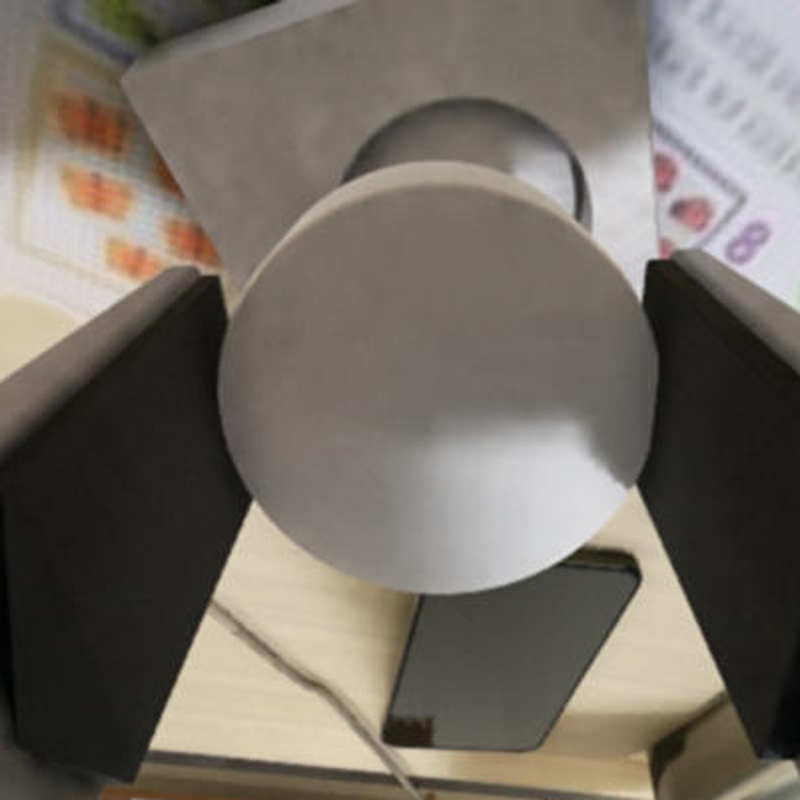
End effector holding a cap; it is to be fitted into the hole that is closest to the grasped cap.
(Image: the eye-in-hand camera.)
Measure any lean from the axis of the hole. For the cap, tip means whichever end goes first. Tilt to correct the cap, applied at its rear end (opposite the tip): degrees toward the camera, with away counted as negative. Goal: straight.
-17°

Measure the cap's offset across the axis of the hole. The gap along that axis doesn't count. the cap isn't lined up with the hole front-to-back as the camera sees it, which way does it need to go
back, away from the camera

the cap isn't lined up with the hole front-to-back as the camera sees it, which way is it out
forward, toward the camera

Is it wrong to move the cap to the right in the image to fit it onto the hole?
No
